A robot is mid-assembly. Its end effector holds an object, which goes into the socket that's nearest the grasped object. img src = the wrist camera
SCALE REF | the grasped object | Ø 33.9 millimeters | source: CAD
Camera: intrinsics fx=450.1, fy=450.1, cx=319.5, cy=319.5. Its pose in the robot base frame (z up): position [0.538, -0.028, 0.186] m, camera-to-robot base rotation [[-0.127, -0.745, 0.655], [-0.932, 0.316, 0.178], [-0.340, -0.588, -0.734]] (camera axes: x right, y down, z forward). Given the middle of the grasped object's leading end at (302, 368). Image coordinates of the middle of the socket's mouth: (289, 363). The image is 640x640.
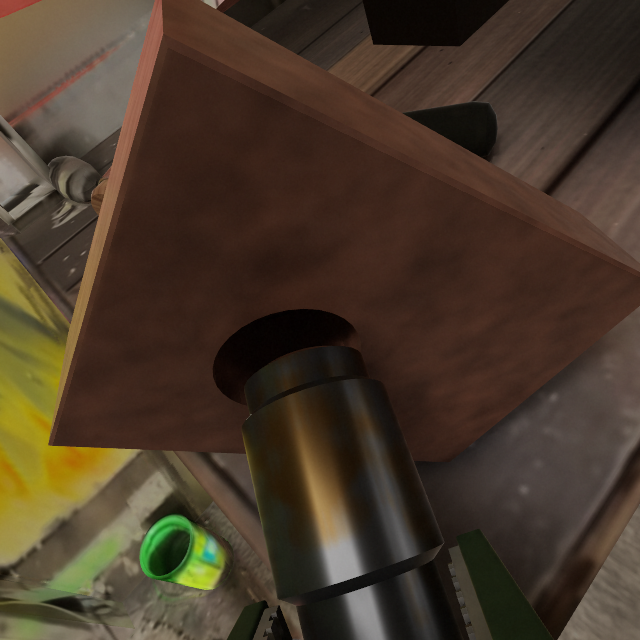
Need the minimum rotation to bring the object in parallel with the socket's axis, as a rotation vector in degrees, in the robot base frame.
[-2, 16, 3]
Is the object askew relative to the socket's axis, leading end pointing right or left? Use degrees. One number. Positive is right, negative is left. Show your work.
Leading end at (302, 368)
50 mm back along its center line: (372, 603)
If it were straight, that would be at (368, 601)
The difference has a component of 4.1 px right
At about 5.65 px/mm, that's 4.1 / 5.65 = 0.7 mm
Its rear end leans asin(0.7 / 50) = 1° that way, so its leading end points left
=> -1
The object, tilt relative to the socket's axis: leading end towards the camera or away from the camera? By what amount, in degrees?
16° towards
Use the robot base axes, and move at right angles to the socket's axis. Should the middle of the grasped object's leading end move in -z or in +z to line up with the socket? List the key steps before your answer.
Move right ≈ -2.7 mm, along [0.13, -0.97, -0.23]
Move away from the camera ≈ 1.7 mm, along [-0.03, 0.23, -0.97]
z: -2.7 × -0.23 + 1.7 × -0.97 = -1.0 mm
=> -z
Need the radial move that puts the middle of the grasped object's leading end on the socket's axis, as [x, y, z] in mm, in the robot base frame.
[-0.4, 3.0, -1.1]
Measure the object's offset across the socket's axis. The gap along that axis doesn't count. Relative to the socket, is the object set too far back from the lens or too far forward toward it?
Too far forward toward the lens, 1.7 mm.
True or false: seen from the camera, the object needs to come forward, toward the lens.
False
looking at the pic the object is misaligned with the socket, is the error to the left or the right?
to the right
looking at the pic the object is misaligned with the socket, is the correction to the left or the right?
to the left
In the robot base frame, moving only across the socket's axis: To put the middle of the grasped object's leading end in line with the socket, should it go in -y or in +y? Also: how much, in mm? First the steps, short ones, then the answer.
Move right ≈ -2.7 mm, along [0.13, -0.97, -0.23]
Move away from the camera ≈ 1.7 mm, along [-0.03, 0.23, -0.97]
y: -2.7 × -0.97 + 1.7 × 0.23 = 3.0 mm
=> 3.0 mm +y
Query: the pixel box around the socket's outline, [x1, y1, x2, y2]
[212, 309, 360, 408]
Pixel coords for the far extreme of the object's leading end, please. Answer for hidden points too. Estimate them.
(306, 386)
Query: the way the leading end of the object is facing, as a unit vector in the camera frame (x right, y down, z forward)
[-0.29, -0.85, 0.44]
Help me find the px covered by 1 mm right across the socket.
4.1
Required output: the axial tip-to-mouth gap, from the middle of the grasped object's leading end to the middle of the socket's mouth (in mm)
3.6
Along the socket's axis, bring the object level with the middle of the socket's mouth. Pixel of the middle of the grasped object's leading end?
(298, 356)
